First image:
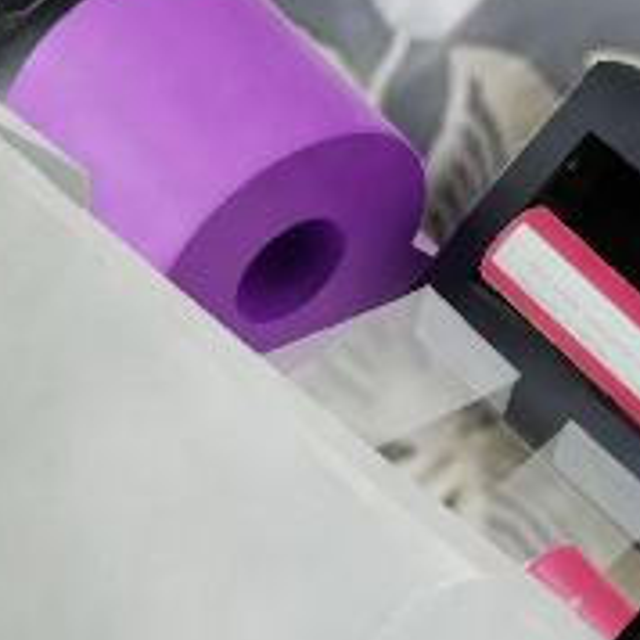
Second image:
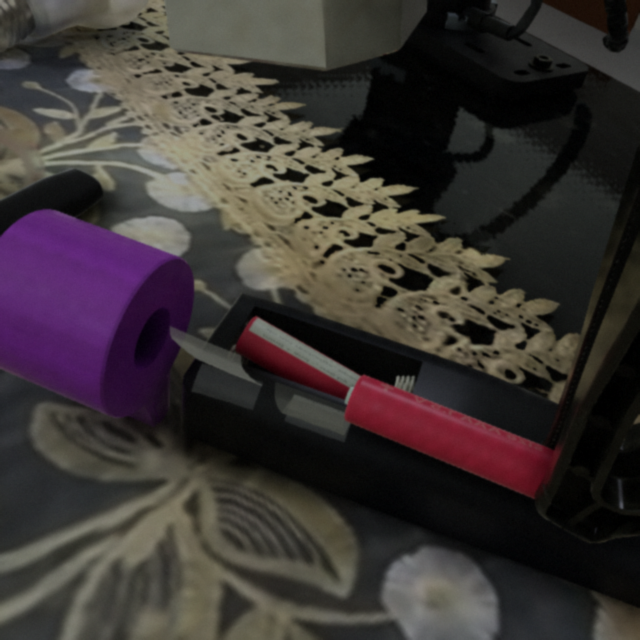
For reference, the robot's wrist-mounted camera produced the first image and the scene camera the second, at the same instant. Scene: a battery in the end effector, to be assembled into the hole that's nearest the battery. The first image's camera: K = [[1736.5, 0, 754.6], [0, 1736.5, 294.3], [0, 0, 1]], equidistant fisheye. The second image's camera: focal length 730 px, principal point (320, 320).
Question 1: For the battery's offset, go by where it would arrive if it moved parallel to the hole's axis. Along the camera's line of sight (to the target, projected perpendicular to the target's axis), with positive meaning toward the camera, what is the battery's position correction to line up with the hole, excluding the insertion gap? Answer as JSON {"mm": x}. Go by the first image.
{"mm": -7.3}
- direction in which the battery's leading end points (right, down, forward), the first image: [-0.68, -0.65, 0.34]
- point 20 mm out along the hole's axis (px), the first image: (399, 390)
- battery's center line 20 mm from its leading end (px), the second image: (439, 431)
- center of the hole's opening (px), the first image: (291, 271)
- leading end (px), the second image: (347, 394)
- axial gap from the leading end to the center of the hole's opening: 47.0 mm
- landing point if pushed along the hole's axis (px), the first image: (247, 262)
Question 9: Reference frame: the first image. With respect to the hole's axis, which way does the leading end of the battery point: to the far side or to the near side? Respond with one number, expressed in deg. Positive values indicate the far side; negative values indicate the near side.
-0.2
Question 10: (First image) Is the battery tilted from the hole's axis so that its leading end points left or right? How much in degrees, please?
right, 0.4°
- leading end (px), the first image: (526, 571)
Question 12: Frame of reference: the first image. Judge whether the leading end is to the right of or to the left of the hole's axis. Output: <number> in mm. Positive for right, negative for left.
-3.0
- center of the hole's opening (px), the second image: (152, 338)
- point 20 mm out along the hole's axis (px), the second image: (231, 370)
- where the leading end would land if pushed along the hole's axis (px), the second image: (149, 316)
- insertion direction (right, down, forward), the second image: [-0.92, -0.35, 0.19]
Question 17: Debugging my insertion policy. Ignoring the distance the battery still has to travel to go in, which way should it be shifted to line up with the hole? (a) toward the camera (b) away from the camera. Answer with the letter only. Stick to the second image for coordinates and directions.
b
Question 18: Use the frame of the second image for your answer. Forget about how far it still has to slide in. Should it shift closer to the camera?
No
